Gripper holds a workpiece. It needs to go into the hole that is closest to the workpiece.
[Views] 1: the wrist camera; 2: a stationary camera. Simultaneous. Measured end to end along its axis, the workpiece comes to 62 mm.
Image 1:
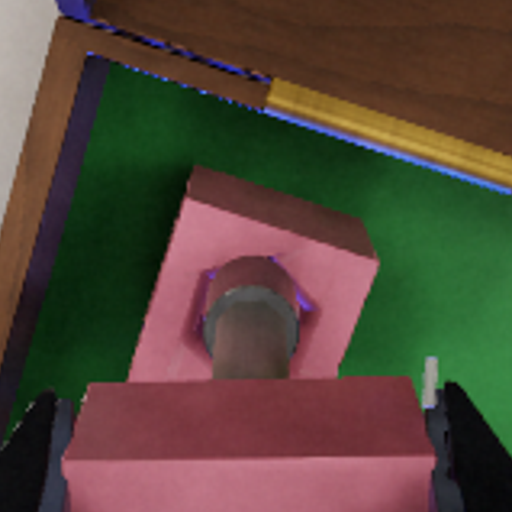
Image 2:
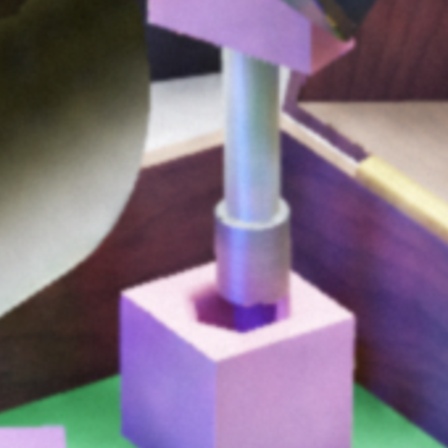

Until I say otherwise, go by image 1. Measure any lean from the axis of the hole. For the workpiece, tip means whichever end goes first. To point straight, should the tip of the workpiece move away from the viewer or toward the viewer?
away
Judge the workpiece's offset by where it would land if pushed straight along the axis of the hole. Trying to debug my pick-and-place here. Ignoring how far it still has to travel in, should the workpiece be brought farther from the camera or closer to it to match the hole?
Farther
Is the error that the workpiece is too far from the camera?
No
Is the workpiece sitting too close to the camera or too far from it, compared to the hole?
Too close
